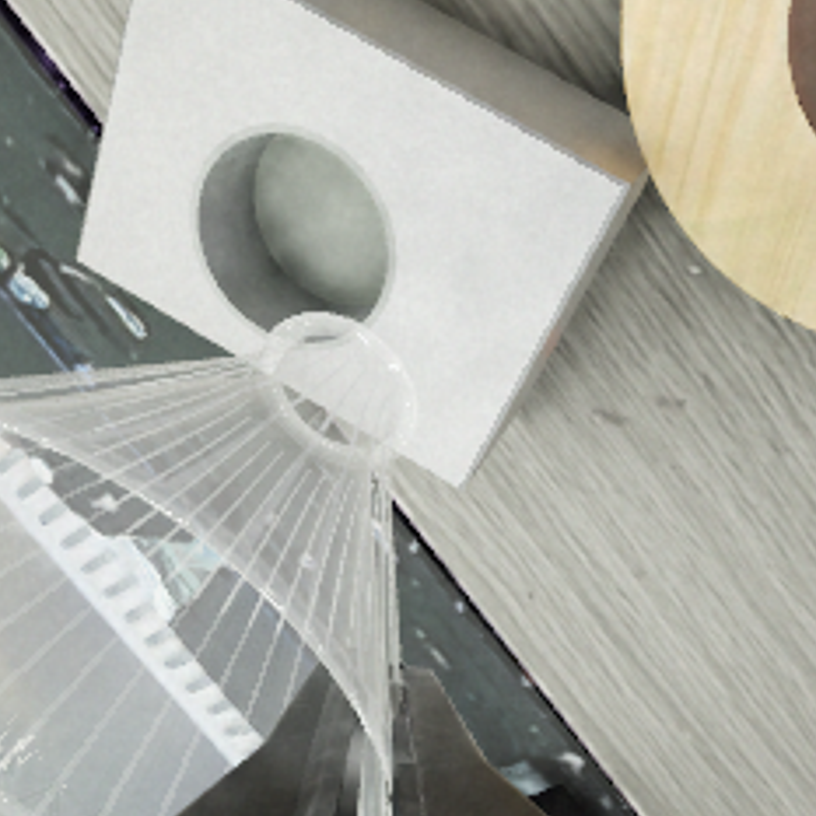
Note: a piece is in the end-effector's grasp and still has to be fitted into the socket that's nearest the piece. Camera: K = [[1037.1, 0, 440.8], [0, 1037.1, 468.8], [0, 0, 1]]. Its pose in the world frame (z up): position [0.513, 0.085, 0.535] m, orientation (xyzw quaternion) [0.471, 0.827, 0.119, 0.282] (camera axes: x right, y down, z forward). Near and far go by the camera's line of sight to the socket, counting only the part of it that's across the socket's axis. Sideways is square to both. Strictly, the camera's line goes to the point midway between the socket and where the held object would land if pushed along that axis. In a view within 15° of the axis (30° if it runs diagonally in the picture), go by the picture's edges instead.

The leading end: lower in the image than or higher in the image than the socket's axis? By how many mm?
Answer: lower, 29.2 mm
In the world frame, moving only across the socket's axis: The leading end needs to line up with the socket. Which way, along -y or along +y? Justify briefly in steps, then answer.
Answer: Move toward the bottom of the picture ≈ -29.2 mm, along [0.44, 0.90, 0.00]
Move to the far side ≈ 9.6 mm, along [0.90, -0.44, 0.00]
y: -29.2 × 0.9 + 9.6 × -0.44 = -30.5 mm
Final answer: -y
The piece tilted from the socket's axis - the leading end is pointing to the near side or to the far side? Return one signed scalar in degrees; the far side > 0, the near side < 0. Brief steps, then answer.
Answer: If it were straight, the piece would be seen about 36° from end-on
It's seen about 43° from end-on
Its back end leans 43 - 36 = 7° to the far side, so its leading end points to the near side
Final answer: -7
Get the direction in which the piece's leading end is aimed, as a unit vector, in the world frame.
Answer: [-0.14, -0.04, -0.99]
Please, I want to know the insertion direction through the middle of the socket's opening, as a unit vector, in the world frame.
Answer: [0.00, 0.00, -1.00]
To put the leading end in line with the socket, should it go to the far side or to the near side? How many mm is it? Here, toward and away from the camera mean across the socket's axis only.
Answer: far side, 9.6 mm
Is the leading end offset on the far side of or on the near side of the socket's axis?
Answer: near side
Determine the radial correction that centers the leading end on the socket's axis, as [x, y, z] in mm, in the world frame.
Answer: [-4.1, -30.4, 0.0]
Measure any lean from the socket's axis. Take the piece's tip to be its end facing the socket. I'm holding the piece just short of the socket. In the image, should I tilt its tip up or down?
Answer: Down
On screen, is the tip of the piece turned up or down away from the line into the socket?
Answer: up
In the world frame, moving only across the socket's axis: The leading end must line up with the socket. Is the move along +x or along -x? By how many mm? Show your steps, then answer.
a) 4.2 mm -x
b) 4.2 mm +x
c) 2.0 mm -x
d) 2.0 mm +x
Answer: Move toward the bottom of the picture ≈ -29.2 mm, along [0.44, 0.90, 0.00]
Move to the far side ≈ 9.6 mm, along [0.90, -0.44, 0.00]
x: -29.2 × 0.44 + 9.6 × 0.9 = -4.2 mm
Final answer: a
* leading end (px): (341, 389)
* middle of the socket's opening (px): (290, 242)
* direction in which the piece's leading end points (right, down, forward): [0.37, -0.58, 0.73]
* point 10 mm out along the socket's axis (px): (267, 256)
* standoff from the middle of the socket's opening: 30.5 mm
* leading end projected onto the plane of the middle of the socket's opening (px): (403, 332)
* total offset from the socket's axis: 30.7 mm
